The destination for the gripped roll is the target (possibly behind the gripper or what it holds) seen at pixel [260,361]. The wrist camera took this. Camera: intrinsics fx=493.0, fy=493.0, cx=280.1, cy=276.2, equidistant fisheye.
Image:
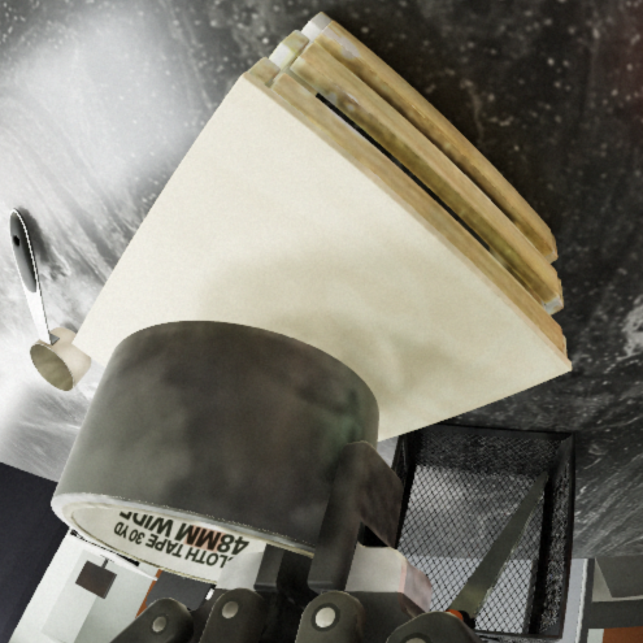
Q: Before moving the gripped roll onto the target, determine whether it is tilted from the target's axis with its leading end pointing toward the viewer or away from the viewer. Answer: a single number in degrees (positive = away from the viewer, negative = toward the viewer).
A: 3
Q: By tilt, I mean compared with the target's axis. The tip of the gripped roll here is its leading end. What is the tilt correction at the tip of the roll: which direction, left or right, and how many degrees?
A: Right, 9°
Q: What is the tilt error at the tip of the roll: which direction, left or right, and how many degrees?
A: Left, 9°
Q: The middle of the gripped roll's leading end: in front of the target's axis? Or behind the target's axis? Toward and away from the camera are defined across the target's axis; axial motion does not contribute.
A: Behind
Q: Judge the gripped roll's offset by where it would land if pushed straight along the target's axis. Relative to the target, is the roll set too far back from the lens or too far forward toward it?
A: Too far back from the lens, 4.8 mm.
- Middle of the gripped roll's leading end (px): (239, 409)
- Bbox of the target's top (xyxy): [70, 69, 573, 473]
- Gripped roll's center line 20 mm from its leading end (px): (225, 465)
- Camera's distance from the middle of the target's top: 16.1 cm
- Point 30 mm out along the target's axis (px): (225, 438)
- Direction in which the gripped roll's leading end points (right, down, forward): [0.16, -0.69, 0.70]
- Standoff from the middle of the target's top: 16.7 mm
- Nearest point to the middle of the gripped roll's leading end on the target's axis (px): (241, 402)
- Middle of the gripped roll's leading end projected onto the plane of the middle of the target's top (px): (258, 368)
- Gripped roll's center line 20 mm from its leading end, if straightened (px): (215, 463)
